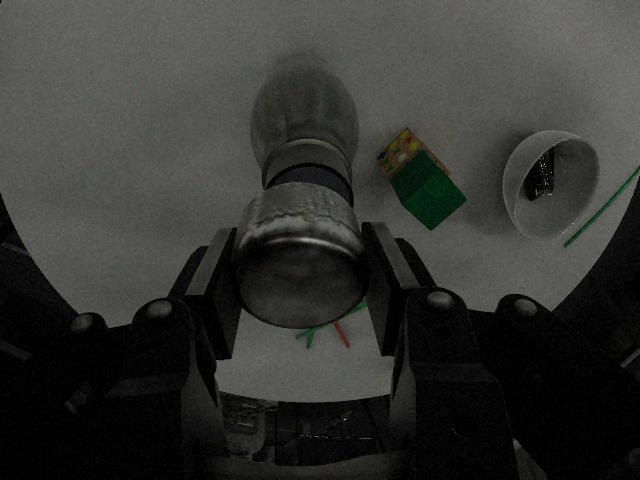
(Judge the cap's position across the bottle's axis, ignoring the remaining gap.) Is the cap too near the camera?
No

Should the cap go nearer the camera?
Yes

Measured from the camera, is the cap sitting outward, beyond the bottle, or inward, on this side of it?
Outward

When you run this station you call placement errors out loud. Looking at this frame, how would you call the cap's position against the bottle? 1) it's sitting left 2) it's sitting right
1

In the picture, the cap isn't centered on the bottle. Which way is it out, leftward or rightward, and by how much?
Leftward, 3.8 mm
